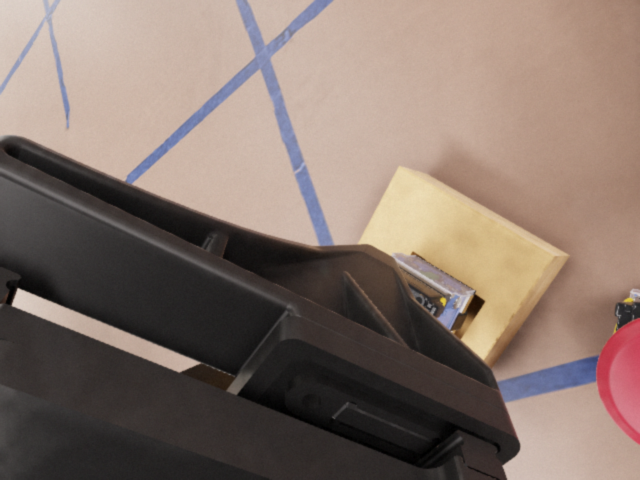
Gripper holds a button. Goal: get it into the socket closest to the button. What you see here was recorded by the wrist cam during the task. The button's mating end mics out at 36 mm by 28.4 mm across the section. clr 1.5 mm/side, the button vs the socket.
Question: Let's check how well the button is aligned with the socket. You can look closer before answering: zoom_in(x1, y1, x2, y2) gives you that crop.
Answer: zoom_in(340, 210, 530, 400)
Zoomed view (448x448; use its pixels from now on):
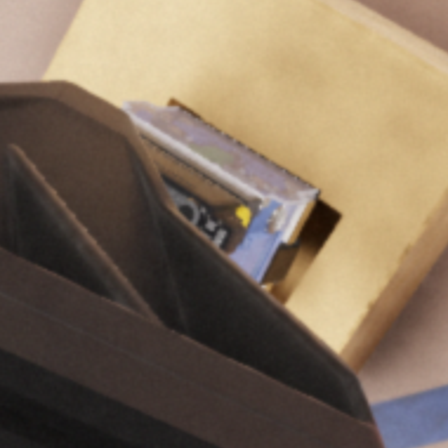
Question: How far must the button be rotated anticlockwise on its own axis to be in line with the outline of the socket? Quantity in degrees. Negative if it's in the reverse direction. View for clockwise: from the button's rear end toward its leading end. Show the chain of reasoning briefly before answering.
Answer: Across its leading end, its midline runs from (185, 276) to (248, 146)
Matched to the socket, that would run from (180, 273) to (253, 149)
So it's rolled about 5° anticlockwise
Answer: -5
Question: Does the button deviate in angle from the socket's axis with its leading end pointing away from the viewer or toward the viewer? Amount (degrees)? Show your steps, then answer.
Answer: Leading end at (216, 212)
10 mm back along its center line: (189, 216)
If it were straight, that would be at (193, 217)
The difference has a component of 3.7 px away from the viewer
At about 5.1 px/mm, that's 3.7 / 5.1 = 0.7 mm
Its rear end leans asin(0.7 / 10) = 4° that way, so its leading end points toward the viewer
Answer: Toward, 4 degrees
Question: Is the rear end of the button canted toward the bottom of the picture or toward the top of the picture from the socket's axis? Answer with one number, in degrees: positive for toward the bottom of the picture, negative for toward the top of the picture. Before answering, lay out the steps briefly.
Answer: Leading end at (216, 212)
10 mm back along its center line: (189, 216)
If it were straight, that would be at (193, 217)
The difference has a component of 1.4 px toward the top of the picture
At about 5.66 px/mm, that's 1.4 / 5.66 = 0.2 mm
Its rear end leans asin(0.2 / 10) = 1° that way, so its leading end points toward the bottom of the picture
Answer: -1
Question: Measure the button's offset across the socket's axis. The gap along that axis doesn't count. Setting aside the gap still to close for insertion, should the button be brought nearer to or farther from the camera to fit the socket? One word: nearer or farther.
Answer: farther
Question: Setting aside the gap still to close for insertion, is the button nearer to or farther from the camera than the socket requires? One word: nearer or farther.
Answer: nearer
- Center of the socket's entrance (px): (211, 222)
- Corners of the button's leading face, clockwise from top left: (175, 103), (328, 194), (259, 329), (118, 229)
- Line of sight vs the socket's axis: 25 degrees
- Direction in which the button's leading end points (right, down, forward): [0.66, 0.02, 0.75]
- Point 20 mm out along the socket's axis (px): (162, 232)
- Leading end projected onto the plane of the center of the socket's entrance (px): (220, 212)
